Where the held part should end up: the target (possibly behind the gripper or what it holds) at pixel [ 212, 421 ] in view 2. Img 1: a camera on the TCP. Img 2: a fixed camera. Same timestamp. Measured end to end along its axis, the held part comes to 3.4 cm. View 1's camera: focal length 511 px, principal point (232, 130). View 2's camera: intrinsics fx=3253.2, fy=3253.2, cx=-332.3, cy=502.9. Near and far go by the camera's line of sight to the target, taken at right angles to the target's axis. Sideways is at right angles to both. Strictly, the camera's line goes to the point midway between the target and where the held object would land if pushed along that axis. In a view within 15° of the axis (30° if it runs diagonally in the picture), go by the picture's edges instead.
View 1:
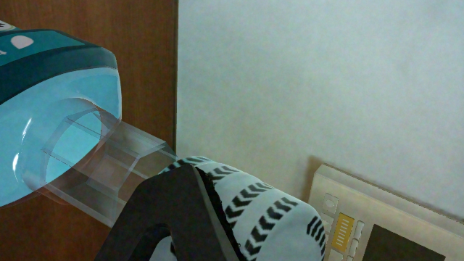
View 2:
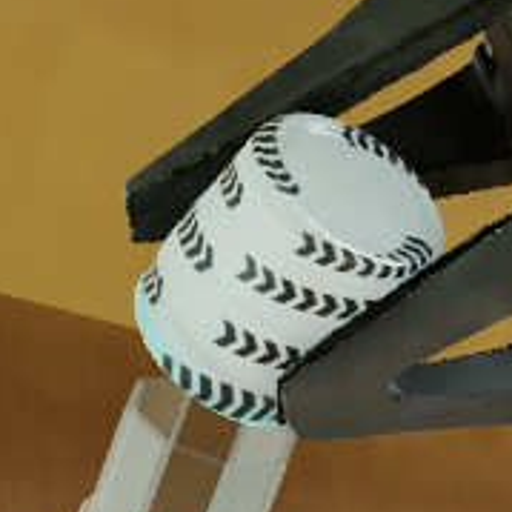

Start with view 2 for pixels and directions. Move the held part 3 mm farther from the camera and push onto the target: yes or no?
No. That move goes the wrong way. Tilt the held part's rear end 15 degrees left and 11 degrees farther from the camera, pivoting on its leading end. Shift the held part 3 mm closer to the camera. Then push it straight on.
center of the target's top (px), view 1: (146, 190)
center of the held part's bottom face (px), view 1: (181, 217)
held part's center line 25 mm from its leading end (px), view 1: (253, 257)
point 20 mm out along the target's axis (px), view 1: (210, 225)
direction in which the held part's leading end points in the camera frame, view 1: [-0.69, -0.24, 0.68]
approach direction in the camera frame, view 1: [-0.83, -0.36, 0.41]
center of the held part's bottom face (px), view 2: (227, 346)
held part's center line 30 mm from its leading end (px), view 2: (339, 207)
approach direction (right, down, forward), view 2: [-0.23, 0.83, 0.51]
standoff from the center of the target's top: 11 mm
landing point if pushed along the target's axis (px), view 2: (204, 407)
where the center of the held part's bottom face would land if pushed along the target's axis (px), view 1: (149, 199)
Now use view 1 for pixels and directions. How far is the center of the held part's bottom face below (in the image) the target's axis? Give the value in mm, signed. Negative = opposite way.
2
